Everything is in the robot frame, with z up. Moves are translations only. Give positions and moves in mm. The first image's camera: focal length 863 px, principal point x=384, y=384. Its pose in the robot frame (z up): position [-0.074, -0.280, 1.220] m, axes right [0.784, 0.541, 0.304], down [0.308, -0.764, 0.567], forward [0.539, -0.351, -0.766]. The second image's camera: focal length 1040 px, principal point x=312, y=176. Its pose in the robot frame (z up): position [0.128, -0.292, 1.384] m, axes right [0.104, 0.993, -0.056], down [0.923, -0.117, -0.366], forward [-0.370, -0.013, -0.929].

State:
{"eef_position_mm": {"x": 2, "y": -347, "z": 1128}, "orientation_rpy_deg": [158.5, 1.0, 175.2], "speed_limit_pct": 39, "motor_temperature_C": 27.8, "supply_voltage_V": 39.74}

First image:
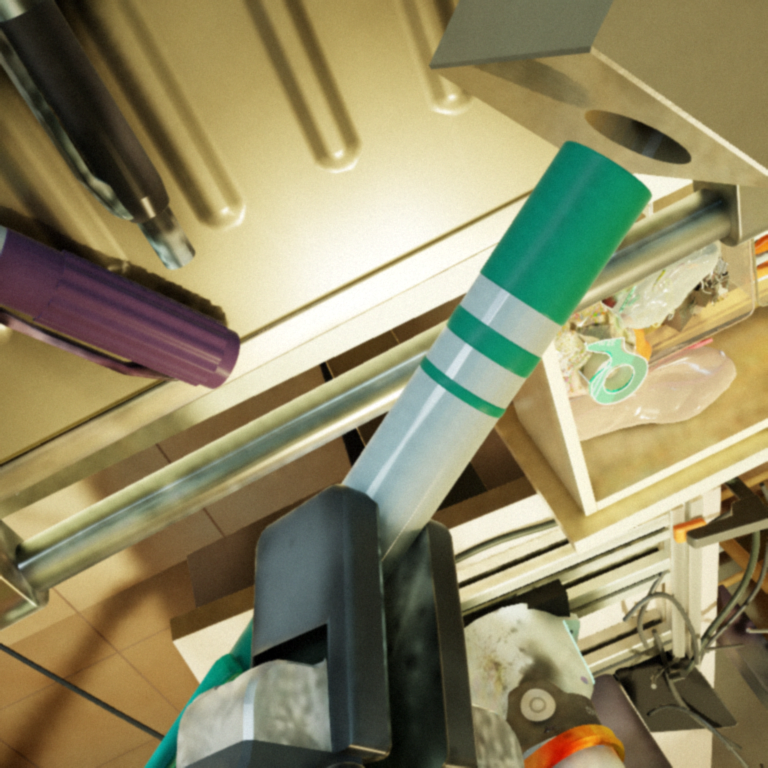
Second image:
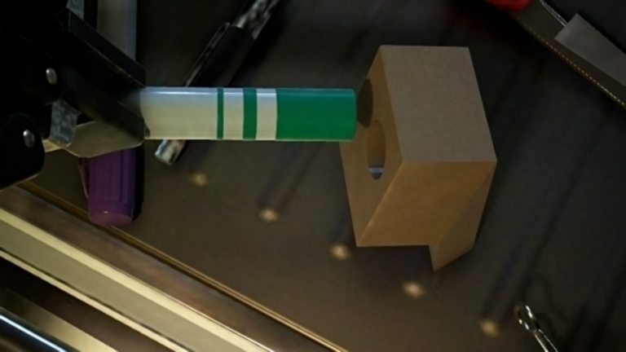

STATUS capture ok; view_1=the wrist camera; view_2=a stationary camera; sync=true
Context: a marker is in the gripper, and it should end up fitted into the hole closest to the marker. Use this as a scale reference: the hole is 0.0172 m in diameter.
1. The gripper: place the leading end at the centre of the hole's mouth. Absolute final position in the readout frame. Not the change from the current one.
{"x": 10, "y": -341, "z": 1120}
